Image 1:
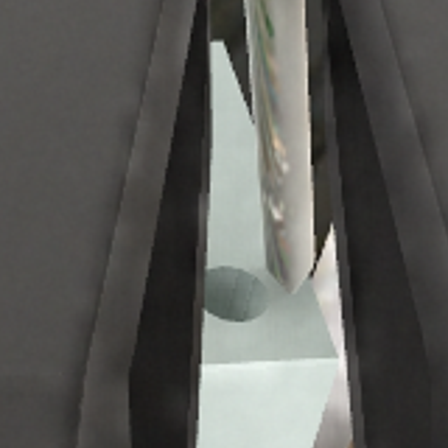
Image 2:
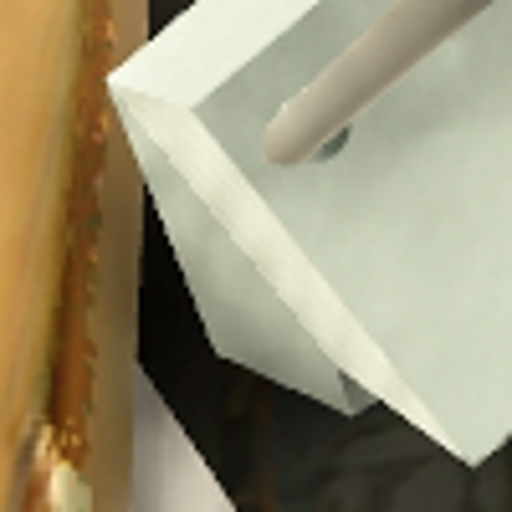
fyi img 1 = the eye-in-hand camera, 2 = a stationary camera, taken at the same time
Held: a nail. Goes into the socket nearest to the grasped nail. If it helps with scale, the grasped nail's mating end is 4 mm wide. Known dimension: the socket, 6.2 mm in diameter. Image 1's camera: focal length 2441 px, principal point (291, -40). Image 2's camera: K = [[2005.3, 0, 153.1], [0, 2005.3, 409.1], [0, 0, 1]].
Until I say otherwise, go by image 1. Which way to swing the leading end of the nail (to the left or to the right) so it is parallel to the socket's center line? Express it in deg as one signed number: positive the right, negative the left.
-10

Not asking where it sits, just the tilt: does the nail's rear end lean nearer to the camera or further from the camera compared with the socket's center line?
nearer

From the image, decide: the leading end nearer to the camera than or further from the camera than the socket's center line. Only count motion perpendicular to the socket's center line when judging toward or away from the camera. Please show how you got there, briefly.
Image 1: leading end at (291, 290), socket at (231, 293)
Image 2: leading end at (267, 159), socket at (314, 124)
Let g be the gap along the axis, d the offset away from image 1's camera, and s the offset to the right in image 1
s ≈ 4.5 mm
In image 1 it looks 1.6 mm out along the axis: 0.72 g + 0.69 d - 0.01 s = 1.6
In image 2 it looks 3.7 mm across the axis (down is positive): 0.87 d + 0.49 s = 3.7
Solving: g = 0.6 mm, d = 1.7 mm
So: further

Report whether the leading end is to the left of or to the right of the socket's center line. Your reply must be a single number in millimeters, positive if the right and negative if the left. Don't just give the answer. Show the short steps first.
Leading end at (291, 290), socket at (231, 293)
Gap along the axis ≈ 0.6 mm
Pushed straight in, it lands at (289, 295)
Its miss has a component of 55.9 px to the right
Scale that way ≈ 12.44 px/mm
Offset = 55.9 / 12.44 = 4.5 mm
So: 4.5
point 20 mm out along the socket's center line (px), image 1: (283, 108)
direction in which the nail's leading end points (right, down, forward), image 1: [0.03, 0.60, 0.80]
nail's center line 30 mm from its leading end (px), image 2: (405, 36)
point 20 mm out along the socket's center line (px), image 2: (382, 144)
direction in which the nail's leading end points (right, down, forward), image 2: [-0.25, 0.15, 0.96]
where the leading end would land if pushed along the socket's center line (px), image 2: (265, 158)

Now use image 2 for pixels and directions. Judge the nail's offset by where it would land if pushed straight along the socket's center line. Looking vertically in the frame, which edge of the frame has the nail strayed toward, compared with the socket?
The bottom edge
